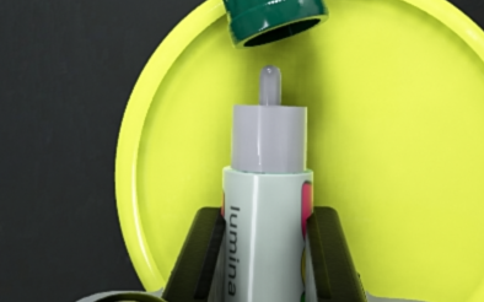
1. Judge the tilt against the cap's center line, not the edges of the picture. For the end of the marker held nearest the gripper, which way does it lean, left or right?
left
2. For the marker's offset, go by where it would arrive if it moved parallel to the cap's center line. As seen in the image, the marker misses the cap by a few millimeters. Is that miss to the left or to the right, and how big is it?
To the left, 3.8 mm
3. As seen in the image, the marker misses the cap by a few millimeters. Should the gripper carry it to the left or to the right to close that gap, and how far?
To the right, 3.8 mm
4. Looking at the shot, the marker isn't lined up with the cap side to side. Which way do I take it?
Right
